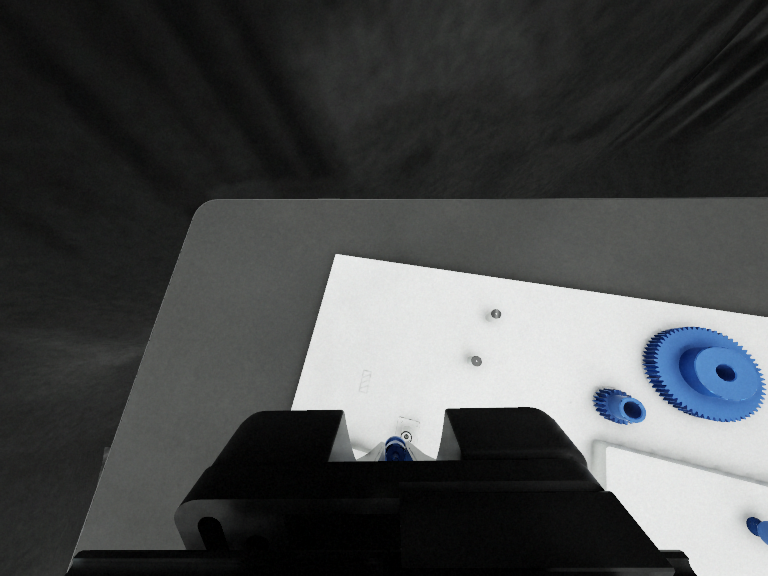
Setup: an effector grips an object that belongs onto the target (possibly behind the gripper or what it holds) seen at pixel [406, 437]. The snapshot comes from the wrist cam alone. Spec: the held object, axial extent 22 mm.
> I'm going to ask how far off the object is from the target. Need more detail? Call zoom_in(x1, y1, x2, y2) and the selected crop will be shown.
zoom_in(340, 400, 440, 500)
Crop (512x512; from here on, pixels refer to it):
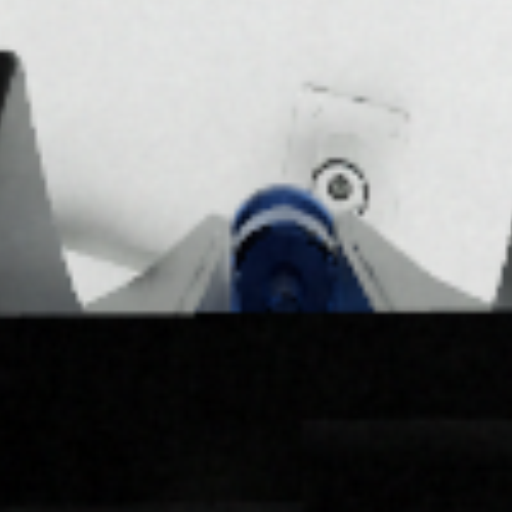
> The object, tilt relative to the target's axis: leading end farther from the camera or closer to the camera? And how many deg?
Farther, 4.6°
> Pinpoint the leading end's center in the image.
(283, 251)
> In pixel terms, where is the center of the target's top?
(338, 192)
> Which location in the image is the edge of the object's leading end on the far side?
(267, 318)
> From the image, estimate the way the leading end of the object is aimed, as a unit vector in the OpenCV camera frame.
[0.04, 0.33, 0.94]
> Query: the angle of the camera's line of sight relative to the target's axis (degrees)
15.9°
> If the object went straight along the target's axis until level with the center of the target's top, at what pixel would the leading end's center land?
(304, 174)
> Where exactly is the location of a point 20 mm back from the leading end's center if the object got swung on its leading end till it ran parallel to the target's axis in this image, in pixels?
(264, 319)
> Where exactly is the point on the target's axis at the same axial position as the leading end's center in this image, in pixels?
(324, 274)
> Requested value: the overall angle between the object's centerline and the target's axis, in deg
7.0°
